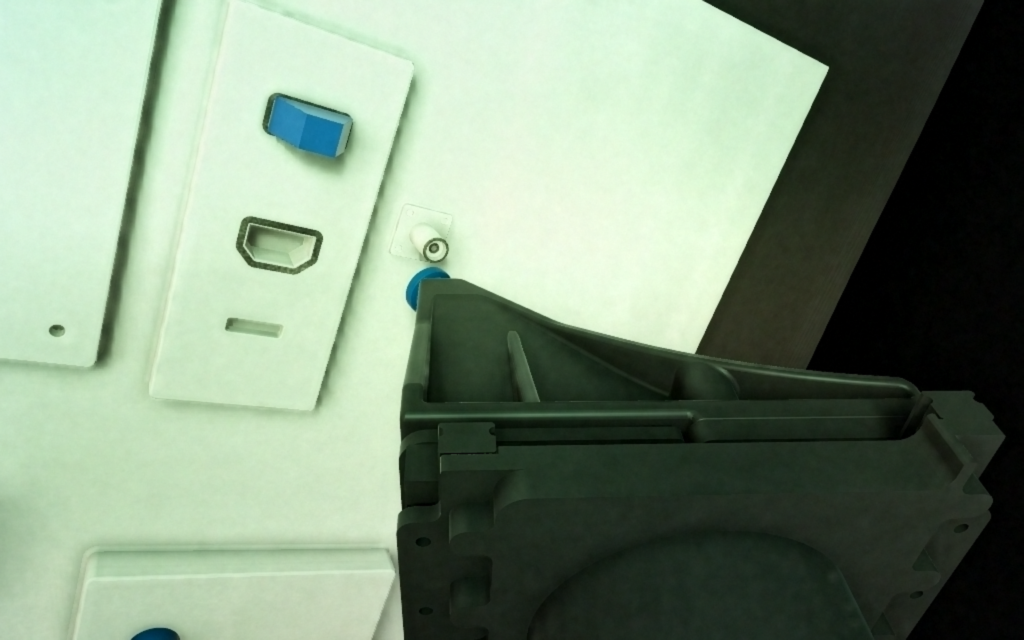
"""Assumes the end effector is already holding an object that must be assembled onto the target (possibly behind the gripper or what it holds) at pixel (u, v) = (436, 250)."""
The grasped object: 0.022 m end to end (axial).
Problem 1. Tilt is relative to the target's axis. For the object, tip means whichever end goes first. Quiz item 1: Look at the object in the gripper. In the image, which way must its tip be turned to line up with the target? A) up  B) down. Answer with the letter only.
B

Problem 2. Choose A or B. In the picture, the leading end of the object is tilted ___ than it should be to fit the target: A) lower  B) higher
B

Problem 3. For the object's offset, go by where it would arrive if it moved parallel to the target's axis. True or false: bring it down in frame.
False

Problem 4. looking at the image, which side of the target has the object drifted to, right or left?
left

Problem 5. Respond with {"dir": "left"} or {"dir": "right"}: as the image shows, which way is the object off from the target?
{"dir": "left"}

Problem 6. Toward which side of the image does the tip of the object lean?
Left
